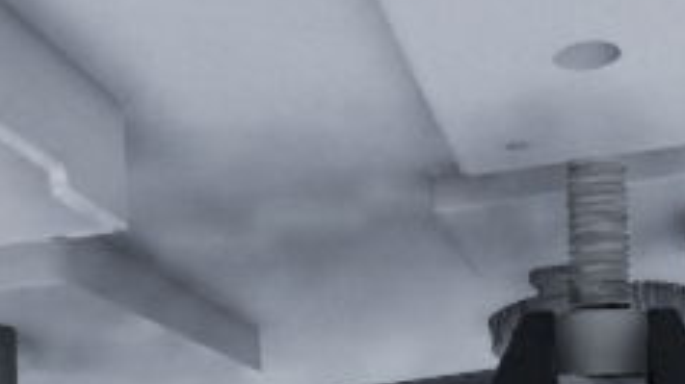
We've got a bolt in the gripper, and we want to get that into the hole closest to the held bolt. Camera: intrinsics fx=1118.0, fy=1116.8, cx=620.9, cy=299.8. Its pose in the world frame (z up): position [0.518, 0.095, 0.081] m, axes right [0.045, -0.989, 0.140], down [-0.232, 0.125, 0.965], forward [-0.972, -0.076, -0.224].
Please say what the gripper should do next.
Tilt the bolt's back end 6° right and 6° closer to the camera, pivoting on its leading end. Move the bolt 0.8 mm right and 1.0 mm closer to the camera. Then slide it straight in.
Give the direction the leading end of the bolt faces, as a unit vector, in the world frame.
[0.10, -0.11, -0.99]
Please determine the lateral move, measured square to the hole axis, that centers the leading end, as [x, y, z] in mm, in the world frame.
[1.0, -0.7, 0.0]
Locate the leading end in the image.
[596, 164]
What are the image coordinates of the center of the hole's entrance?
[587, 57]
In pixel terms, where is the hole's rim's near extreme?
[585, 42]
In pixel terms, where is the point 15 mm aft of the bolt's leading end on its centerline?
[599, 275]
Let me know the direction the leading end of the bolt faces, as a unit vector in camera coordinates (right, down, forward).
[-0.03, -0.99, 0.13]
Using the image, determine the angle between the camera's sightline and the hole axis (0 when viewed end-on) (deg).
65
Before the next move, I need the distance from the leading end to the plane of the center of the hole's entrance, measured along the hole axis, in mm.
14.9
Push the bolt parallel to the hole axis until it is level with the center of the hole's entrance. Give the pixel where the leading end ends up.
[581, 61]
